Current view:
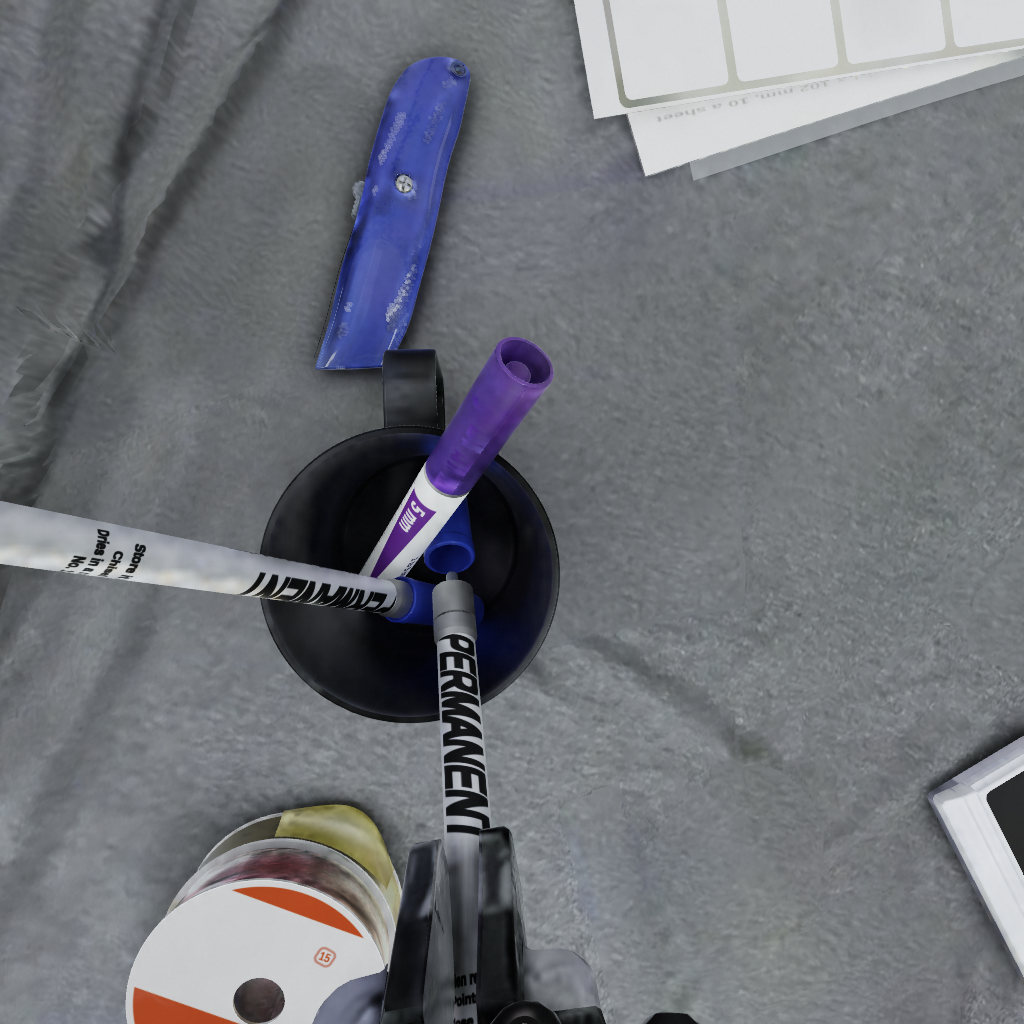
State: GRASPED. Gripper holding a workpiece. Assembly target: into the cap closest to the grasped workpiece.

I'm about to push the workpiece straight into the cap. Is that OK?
Yes. It's lined up and straight, so slide it straight in.
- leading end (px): (451, 572)
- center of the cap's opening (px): (449, 558)
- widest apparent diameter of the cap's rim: 43 px
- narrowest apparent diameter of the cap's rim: 28 px
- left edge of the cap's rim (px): (428, 560)
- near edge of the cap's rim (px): (448, 544)
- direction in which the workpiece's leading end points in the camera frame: [-0.12, -0.72, 0.69]
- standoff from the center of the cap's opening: 5.9 mm
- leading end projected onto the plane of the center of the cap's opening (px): (450, 558)
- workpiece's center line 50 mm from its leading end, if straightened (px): (462, 718)
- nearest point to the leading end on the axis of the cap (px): (450, 572)
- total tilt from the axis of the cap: 1°
